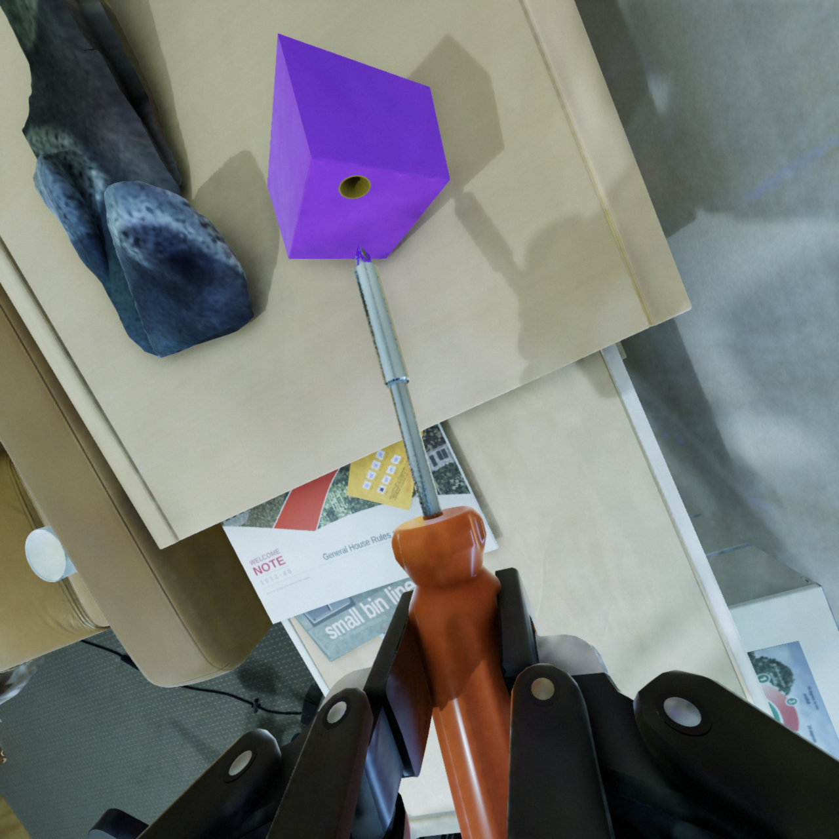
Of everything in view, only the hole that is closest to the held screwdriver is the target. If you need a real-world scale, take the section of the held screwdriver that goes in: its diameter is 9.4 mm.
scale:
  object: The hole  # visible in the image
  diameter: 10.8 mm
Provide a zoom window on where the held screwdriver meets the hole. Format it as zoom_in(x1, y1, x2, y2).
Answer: zoom_in(260, 140, 440, 320)
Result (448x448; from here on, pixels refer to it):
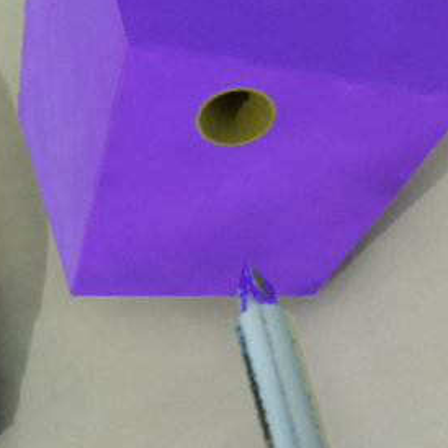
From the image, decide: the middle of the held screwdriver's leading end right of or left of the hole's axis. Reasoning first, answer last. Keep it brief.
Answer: Leading end at (246, 265), hole at (236, 118)
Gap along the axis ≈ 18.3 mm
Pushed straight in, it lands at (213, 139)
Its miss has a component of 26.9 px left
Scale that way ≈ 6.71 px/mm
Offset = 26.9 / 6.71 = 4.0 mm
Answer: Left
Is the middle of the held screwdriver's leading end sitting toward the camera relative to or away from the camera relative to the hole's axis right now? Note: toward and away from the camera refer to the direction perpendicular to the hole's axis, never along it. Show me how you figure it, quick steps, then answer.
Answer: Leading end at (246, 265), hole at (236, 118)
Gap along the axis ≈ 18.3 mm
Pushed straight in, it lands at (213, 139)
Its miss has a component of 15.9 px away from the camera
Scale that way ≈ 4.62 px/mm
Offset = 15.9 / 4.62 = 3.4 mm
Answer: Away
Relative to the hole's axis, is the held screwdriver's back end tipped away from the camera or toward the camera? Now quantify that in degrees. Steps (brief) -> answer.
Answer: If it were straight, the held screwdriver would be seen about 65° from end-on
It's seen about 46° from end-on
Its back end leans 65 - 46 = 19° toward the camera, so its leading end points away from the camera
Answer: Toward, 19°
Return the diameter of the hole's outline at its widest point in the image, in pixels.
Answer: 73 px
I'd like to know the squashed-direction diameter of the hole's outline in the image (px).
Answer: 51 px
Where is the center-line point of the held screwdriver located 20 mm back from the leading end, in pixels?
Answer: (277, 375)
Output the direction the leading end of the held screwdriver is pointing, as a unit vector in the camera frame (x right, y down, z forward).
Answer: [-0.27, -0.94, 0.19]
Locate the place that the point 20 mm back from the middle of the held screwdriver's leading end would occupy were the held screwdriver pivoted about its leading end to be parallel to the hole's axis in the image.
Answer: (281, 396)
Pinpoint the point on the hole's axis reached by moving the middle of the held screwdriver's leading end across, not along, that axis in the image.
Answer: (269, 247)
